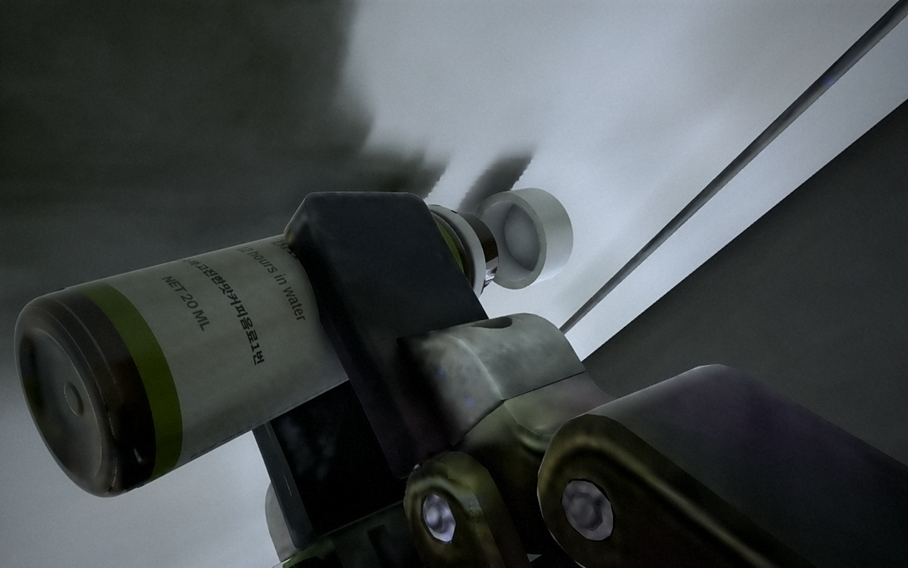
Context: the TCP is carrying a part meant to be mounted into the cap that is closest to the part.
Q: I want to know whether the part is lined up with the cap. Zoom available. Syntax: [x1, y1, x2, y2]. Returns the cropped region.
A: [210, 30, 710, 530]
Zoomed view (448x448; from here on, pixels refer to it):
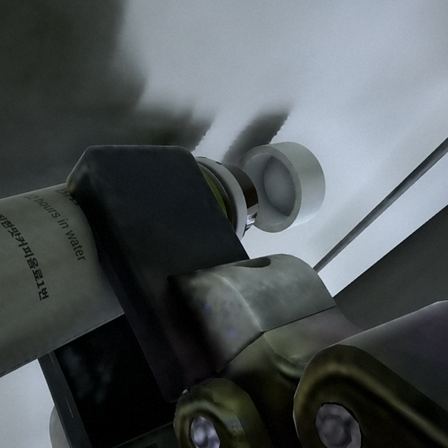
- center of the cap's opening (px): (266, 189)
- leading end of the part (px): (228, 199)
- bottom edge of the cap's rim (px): (275, 225)
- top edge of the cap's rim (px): (256, 154)
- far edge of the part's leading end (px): (201, 206)
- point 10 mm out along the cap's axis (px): (238, 197)
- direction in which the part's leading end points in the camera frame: [0.59, -0.26, 0.77]
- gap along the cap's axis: 16.2 mm
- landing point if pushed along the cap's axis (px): (275, 186)
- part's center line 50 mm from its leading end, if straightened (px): (15, 256)
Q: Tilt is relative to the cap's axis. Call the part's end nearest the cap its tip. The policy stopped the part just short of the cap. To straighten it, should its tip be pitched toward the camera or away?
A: Its tip should be pitched toward the camera.
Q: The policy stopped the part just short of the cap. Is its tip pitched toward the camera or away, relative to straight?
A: Its tip is pitched away from the camera.
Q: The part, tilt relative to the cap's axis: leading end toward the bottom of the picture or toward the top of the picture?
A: up
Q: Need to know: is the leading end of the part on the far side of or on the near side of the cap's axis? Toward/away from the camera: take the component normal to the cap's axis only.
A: near side
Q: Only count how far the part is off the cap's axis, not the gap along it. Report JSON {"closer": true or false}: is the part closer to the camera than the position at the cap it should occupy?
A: {"closer": true}
